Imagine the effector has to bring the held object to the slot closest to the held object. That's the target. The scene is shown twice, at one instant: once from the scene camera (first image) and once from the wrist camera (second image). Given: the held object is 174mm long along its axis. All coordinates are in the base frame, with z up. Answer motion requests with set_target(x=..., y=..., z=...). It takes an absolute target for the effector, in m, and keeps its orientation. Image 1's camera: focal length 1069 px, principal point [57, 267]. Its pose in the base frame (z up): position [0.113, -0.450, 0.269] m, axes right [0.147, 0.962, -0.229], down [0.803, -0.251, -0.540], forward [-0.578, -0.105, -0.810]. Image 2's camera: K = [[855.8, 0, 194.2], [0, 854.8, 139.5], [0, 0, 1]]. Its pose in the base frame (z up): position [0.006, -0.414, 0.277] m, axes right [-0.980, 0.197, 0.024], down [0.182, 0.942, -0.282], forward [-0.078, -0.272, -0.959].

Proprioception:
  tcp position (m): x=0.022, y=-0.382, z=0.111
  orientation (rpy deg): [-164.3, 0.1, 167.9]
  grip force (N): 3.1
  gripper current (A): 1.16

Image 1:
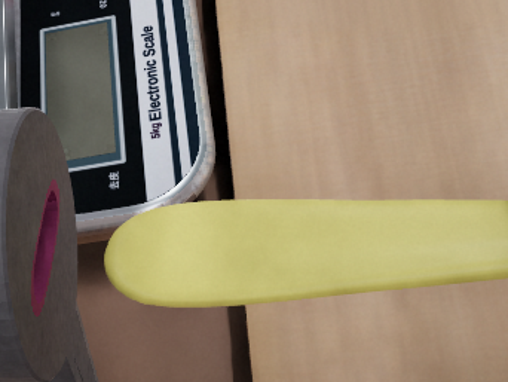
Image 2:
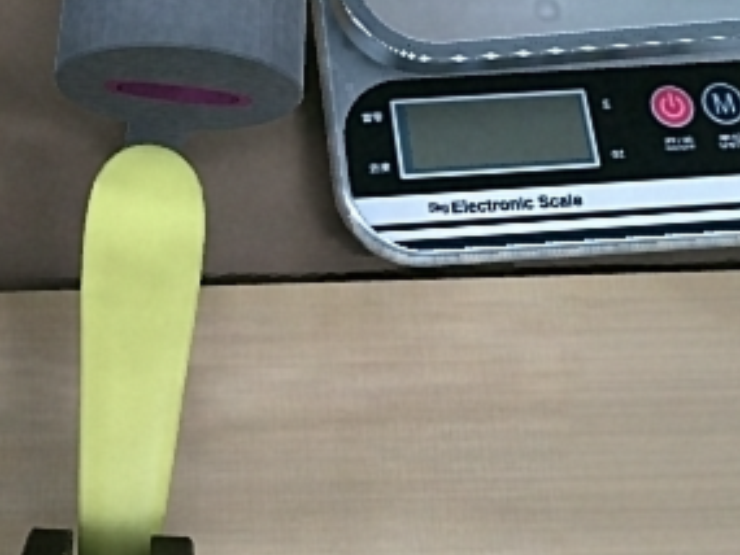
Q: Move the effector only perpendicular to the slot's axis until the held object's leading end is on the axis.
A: set_target(x=0.018, y=-0.381, z=0.109)
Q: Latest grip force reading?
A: 3.1 N
